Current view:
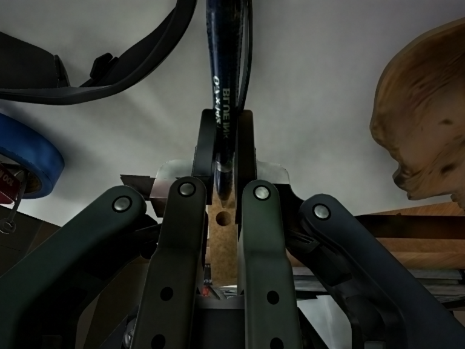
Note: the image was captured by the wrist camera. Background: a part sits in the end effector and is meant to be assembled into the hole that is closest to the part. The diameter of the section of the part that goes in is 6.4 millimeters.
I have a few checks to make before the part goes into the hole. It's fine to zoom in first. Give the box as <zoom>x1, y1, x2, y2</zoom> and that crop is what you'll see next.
<zoom>170, 170, 270, 270</zoom>
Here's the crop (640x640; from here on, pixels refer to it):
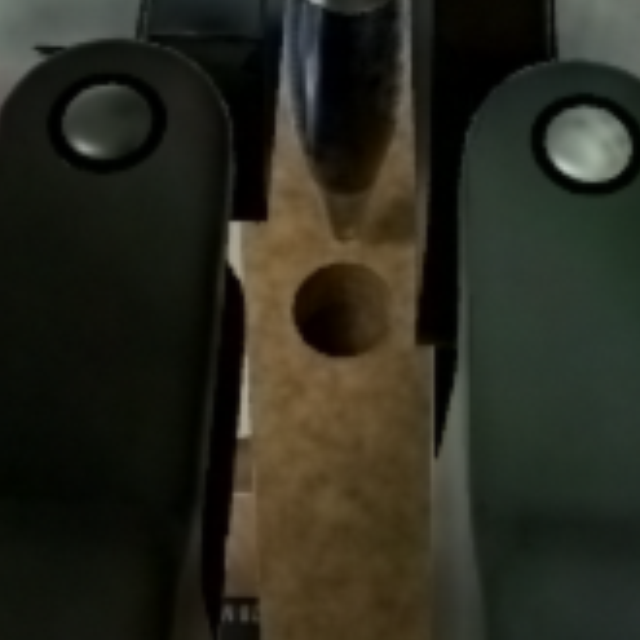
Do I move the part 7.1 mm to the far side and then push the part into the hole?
No. That move goes the wrong way. Move the part 7.1 mm to the near side. Then push it straight in.
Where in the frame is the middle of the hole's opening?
(343,309)
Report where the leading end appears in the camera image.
(344,233)
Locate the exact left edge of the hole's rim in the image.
(292,311)
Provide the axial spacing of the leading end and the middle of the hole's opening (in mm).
5.0
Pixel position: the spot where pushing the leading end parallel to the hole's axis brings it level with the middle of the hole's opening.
(345,252)
